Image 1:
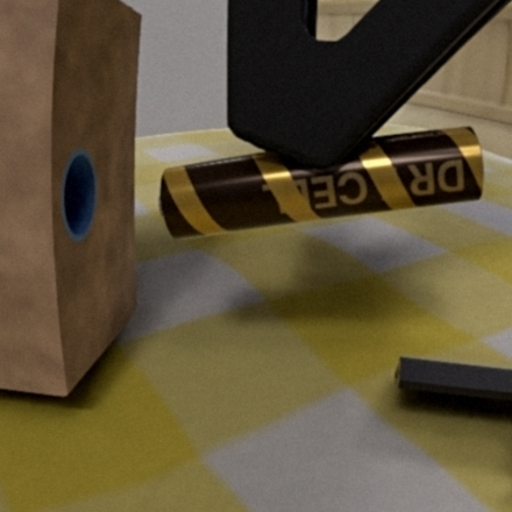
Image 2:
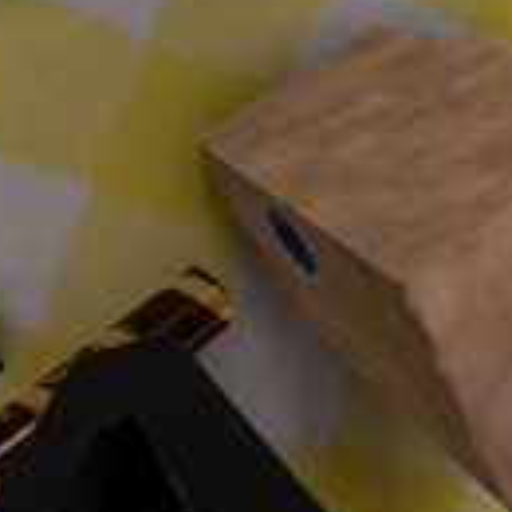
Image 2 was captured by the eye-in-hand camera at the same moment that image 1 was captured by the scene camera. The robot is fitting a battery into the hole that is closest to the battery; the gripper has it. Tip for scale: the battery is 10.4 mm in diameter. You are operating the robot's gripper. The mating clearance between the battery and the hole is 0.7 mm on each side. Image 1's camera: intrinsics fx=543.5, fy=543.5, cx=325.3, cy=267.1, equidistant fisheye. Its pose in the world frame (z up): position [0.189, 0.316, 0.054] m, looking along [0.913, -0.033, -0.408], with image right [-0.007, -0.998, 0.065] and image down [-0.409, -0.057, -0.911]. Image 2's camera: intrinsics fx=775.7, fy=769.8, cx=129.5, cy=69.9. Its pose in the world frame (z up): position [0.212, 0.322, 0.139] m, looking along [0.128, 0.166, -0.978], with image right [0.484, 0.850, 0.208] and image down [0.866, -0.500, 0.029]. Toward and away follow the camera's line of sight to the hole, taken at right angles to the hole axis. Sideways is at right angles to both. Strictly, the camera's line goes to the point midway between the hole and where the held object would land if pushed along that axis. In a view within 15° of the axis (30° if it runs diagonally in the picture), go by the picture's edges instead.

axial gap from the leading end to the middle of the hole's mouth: 0.0126 m
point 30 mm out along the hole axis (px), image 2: x=122, y=356
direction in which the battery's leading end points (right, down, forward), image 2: [0.79, -0.49, 0.36]
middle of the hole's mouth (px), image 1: x=80, y=195
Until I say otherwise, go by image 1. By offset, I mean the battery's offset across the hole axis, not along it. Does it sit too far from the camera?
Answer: Yes.
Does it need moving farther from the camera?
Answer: No.
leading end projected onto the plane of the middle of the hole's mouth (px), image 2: x=288, y=241
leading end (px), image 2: x=220, y=287
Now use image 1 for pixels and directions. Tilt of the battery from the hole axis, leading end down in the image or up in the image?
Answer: down
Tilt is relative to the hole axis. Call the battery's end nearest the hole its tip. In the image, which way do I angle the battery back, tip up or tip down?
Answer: Tip up
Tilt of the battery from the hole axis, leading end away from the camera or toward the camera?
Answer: away
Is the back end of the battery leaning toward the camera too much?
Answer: Yes
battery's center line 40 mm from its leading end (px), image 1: x=445, y=166
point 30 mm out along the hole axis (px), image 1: x=284, y=201
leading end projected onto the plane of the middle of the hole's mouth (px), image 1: x=82, y=203
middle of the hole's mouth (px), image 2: x=290, y=240
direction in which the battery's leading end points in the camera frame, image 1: [-0.99, 0.13, 0.06]
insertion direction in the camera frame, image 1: [-1.00, -0.05, -0.06]
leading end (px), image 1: x=163, y=205
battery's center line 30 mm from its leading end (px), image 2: x=53, y=418
